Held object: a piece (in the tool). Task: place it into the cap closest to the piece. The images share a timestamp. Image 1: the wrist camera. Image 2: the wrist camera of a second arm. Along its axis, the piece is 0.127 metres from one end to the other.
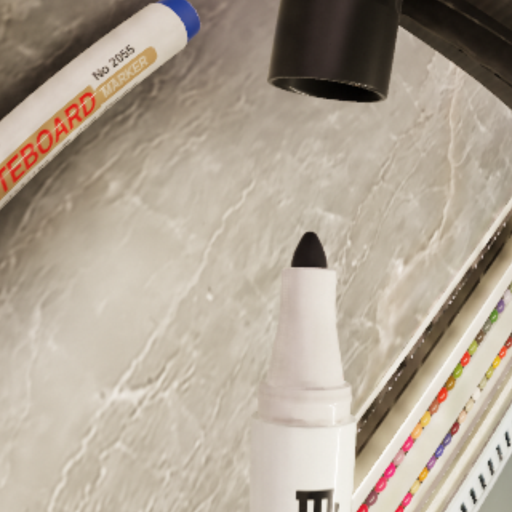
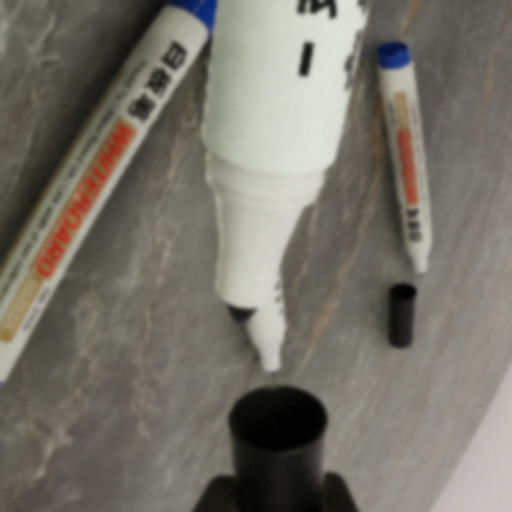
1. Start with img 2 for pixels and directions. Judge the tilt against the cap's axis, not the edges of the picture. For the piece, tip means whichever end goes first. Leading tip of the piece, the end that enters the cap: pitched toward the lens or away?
Away
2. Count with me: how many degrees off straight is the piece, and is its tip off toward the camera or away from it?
7 degrees, away from the camera.
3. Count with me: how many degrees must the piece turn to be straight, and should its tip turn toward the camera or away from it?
7 degrees, toward the camera.
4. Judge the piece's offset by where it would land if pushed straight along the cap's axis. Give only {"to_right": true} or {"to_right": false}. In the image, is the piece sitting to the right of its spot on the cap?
{"to_right": false}
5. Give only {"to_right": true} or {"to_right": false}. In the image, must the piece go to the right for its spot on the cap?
{"to_right": true}
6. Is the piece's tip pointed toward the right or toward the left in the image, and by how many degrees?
Toward the left, 10°
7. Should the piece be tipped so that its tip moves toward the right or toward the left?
Its tip should move toward the right.
